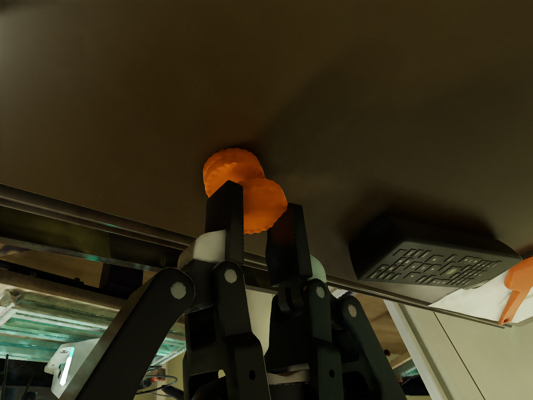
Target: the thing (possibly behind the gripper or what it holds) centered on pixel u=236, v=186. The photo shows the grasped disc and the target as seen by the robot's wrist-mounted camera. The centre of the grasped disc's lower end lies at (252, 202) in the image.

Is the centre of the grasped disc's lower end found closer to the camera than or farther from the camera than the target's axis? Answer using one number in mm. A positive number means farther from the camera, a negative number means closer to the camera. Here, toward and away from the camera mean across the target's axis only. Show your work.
Leading end at (252, 202), target at (236, 186)
Gap along the axis ≈ 14.7 mm
Pushed straight on, it lands at (247, 182)
Its miss has a component of 2.0 px closer to the camera
Scale that way ≈ 1.38 px/mm
Offset = 2.0 / 1.38 = 1.4 mm
Answer: -1.4
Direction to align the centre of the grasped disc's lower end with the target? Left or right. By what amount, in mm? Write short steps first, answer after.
Leading end at (252, 202), target at (236, 186)
Gap along the axis ≈ 14.7 mm
Pushed straight on, it lands at (247, 182)
Its miss has a component of 12.5 px right
Scale that way ≈ 1.92 px/mm
Offset = 12.5 / 1.92 = 6.5 mm
Answer: 6.5 mm left
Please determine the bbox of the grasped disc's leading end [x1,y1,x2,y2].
[219, 177, 284, 224]
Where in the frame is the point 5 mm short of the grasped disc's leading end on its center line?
(254, 209)
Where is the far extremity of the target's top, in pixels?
(240, 206)
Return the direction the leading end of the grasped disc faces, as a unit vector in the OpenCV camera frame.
[-0.22, -0.68, 0.70]
